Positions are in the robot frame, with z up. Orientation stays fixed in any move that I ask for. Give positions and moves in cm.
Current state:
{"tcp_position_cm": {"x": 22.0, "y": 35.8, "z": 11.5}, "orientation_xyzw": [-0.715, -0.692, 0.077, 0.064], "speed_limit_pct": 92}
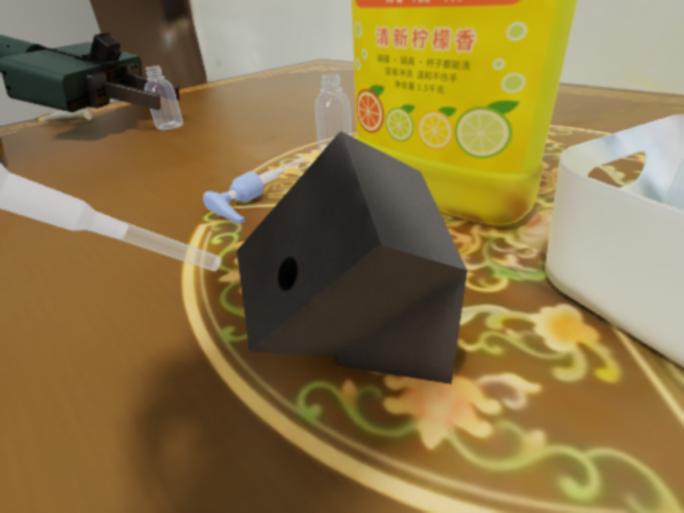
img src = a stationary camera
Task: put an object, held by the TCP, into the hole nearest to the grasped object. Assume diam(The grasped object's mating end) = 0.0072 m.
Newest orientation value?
[-0.715, -0.692, 0.077, 0.064]
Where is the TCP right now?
{"x": 22.0, "y": 35.8, "z": 11.5}
